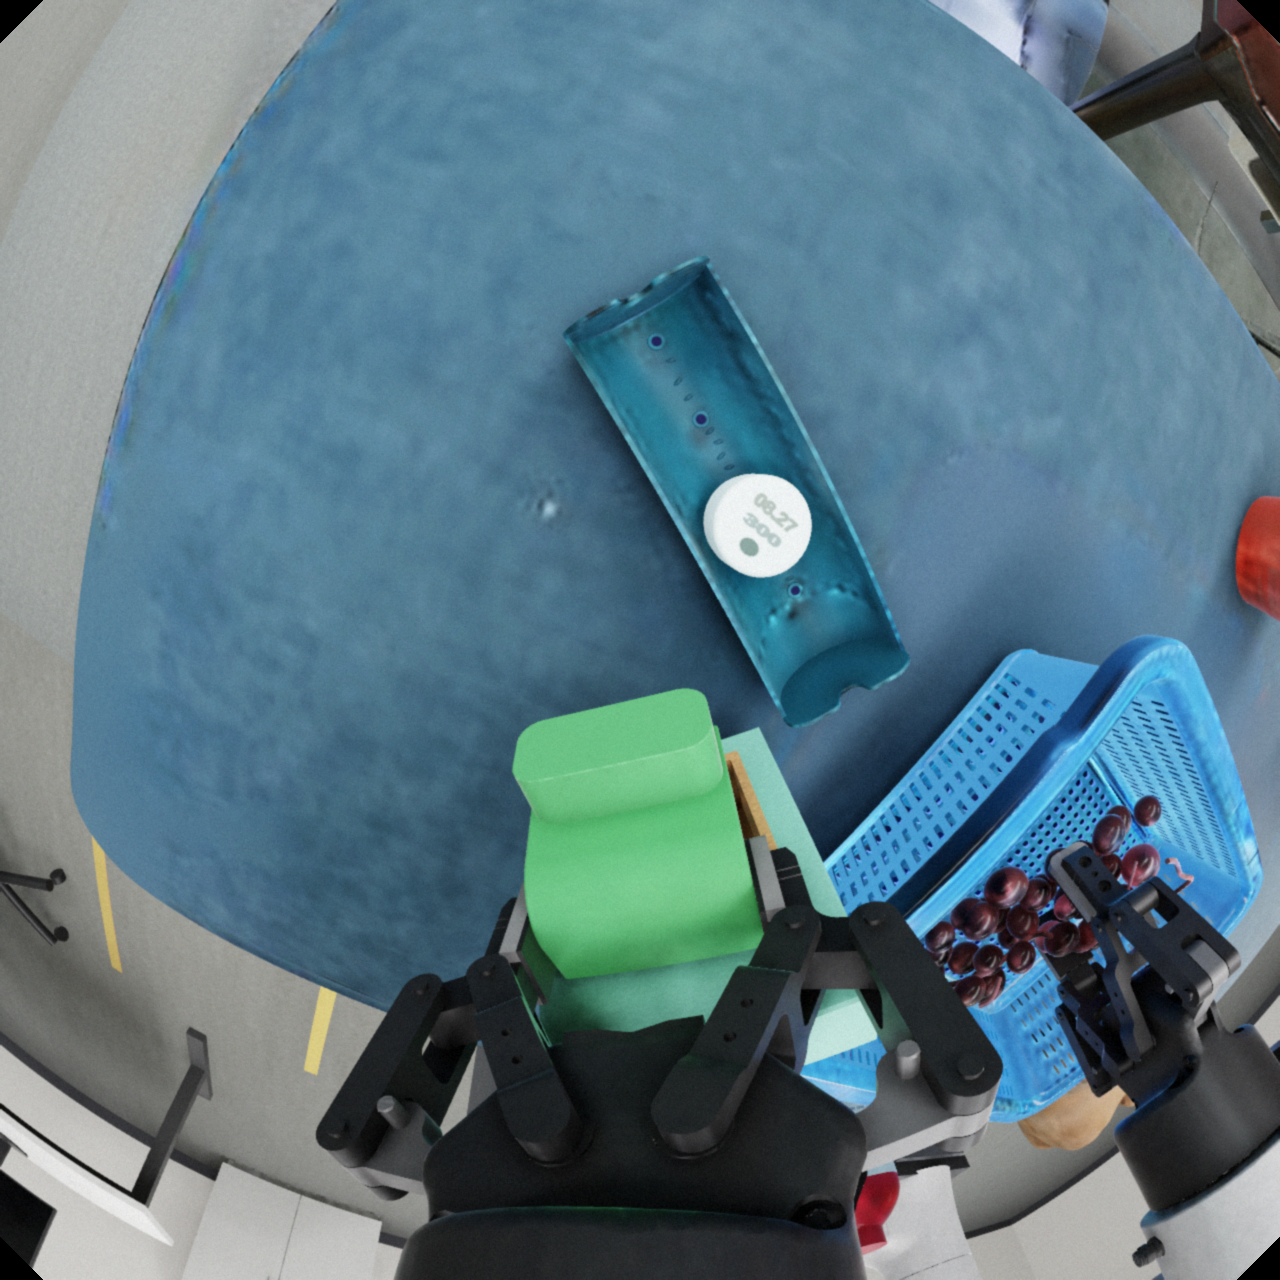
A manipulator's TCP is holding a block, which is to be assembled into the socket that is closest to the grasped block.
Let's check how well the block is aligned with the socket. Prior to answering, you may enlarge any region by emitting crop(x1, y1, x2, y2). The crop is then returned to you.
crop(420, 650, 890, 1120)
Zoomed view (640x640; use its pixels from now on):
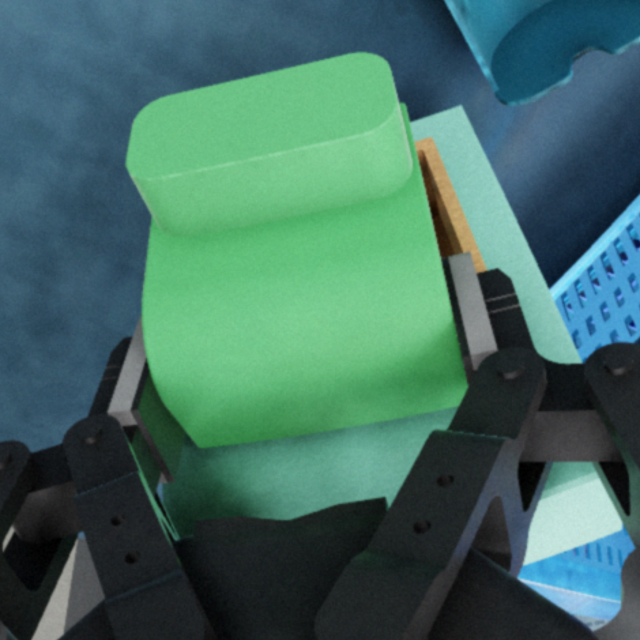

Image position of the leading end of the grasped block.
[322, 320]

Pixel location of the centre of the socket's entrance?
[330, 273]

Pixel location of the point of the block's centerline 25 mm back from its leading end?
[297, 259]

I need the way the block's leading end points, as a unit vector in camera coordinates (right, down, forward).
[0.25, 0.82, 0.51]

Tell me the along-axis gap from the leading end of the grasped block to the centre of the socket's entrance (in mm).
1.4

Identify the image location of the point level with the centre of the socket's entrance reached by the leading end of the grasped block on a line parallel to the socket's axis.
[324, 322]

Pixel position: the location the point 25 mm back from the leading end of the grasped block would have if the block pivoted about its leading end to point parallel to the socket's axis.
[293, 260]

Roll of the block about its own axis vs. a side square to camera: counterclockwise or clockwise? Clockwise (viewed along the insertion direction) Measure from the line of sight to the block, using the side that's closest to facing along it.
clockwise

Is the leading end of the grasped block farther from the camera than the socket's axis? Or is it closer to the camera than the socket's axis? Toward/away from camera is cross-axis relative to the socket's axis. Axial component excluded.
closer

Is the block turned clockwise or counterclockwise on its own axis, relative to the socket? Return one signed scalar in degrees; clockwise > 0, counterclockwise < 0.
6

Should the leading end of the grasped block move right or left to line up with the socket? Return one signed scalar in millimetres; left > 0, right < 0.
-6.8
